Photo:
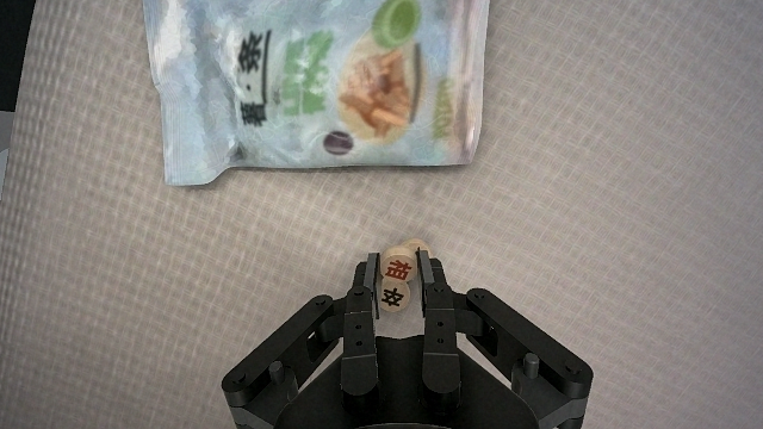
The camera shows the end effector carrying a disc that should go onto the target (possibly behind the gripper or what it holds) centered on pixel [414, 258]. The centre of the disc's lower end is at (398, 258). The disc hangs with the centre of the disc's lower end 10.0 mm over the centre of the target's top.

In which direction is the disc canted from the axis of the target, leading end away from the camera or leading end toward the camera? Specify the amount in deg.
19° toward
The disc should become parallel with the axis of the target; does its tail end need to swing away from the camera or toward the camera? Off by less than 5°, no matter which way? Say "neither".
toward
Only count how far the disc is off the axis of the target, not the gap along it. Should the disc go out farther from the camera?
Yes
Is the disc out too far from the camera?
No
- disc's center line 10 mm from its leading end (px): (398, 268)
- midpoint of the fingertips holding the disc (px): (399, 270)
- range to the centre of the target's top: 22.4 cm
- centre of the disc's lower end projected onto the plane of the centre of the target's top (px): (398, 253)
